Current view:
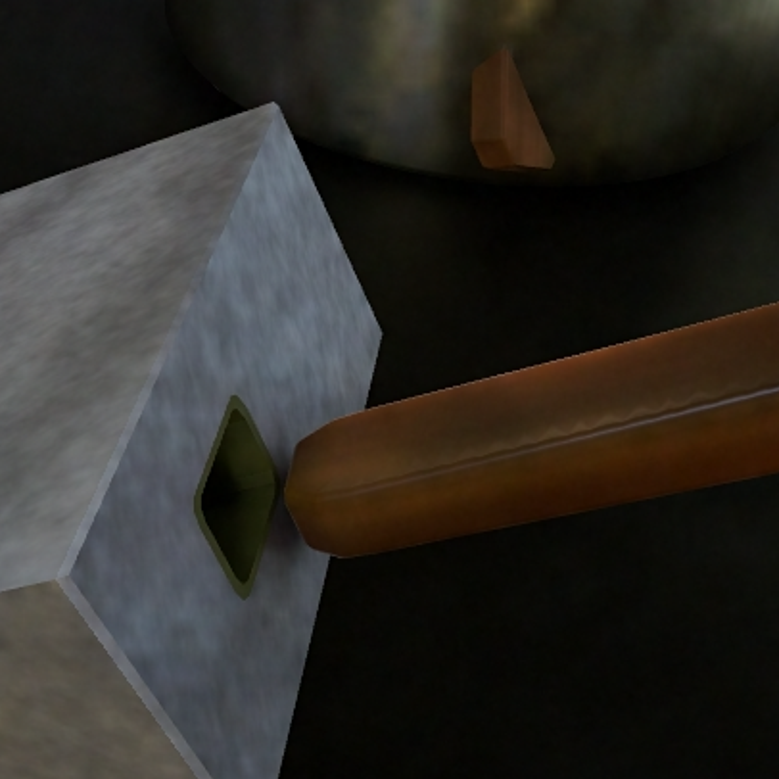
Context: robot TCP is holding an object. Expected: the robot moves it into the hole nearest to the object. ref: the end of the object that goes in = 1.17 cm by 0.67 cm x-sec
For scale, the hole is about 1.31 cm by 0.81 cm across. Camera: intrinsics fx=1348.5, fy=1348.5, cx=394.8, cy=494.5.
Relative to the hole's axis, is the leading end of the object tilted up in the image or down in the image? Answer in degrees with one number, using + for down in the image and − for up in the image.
-1

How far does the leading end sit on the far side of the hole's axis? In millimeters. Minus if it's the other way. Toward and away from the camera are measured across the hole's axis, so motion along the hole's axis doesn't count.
8

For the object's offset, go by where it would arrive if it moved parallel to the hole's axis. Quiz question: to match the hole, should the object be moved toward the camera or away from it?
Toward it

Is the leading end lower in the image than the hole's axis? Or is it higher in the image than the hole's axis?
lower
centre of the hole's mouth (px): (240, 493)
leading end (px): (299, 495)
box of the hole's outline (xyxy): [201, 410, 275, 584]
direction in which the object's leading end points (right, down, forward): [-0.93, 0.20, 0.31]
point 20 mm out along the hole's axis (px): (495, 433)
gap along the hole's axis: 1 mm
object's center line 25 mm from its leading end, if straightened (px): (603, 425)
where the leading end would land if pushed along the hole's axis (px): (287, 498)
